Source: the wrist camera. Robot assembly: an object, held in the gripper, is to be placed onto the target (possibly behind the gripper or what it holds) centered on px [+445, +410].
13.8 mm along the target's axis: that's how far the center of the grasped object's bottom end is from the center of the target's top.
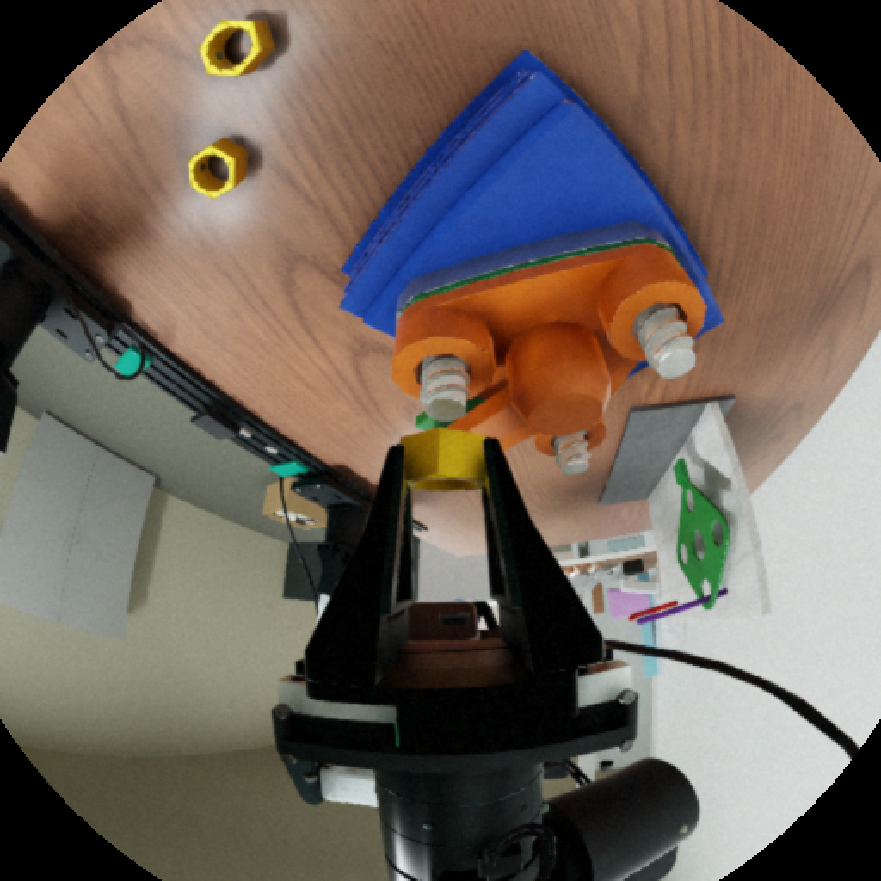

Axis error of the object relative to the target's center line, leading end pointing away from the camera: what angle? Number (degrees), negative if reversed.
-12
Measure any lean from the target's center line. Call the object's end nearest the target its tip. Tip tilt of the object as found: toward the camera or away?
As found, the tip is tilted 12° toward the camera.
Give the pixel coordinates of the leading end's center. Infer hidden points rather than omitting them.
(444, 442)
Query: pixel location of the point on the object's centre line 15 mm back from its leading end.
(444, 482)
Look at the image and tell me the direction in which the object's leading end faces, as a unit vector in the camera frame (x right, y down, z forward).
[0.01, -0.95, 0.30]
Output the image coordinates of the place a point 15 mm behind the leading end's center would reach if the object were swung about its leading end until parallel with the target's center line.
(444, 480)
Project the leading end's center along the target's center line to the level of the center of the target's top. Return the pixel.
(445, 411)
